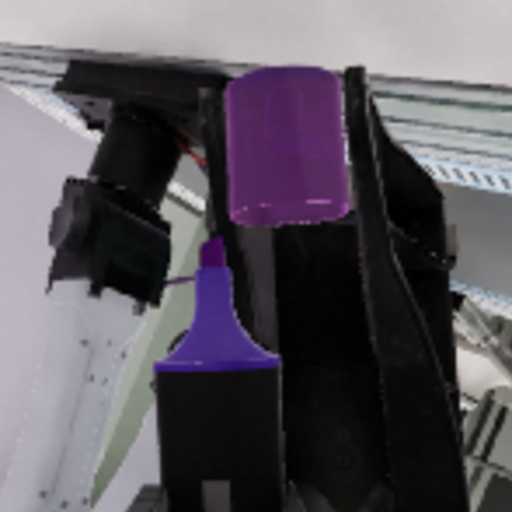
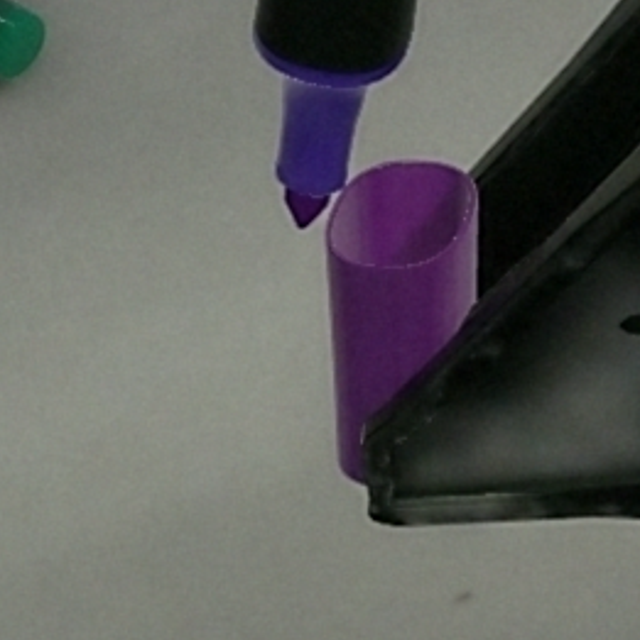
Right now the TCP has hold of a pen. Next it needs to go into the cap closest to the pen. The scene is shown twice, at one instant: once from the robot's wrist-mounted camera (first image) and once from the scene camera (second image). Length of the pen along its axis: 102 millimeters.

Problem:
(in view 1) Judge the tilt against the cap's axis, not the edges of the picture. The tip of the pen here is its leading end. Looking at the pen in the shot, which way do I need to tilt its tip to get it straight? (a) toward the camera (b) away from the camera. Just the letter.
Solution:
b
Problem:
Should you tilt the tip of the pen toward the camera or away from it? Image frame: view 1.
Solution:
away
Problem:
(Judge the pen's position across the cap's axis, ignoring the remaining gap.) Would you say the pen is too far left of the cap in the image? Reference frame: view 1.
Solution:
Yes
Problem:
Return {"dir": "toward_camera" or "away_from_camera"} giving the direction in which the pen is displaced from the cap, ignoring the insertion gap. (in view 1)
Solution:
{"dir": "toward_camera"}
